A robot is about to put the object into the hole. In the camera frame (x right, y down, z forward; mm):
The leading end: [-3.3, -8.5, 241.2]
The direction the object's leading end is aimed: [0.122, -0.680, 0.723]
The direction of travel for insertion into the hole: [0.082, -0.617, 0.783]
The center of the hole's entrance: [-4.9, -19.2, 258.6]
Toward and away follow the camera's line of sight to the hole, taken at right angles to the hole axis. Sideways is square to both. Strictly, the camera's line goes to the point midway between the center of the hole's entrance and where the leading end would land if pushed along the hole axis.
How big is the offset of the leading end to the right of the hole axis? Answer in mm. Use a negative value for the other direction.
2.8

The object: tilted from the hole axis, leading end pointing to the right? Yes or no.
Yes

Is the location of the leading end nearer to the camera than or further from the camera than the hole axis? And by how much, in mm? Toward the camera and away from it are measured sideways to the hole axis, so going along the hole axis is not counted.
2.8 mm nearer

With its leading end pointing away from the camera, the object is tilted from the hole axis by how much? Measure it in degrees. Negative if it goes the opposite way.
-5
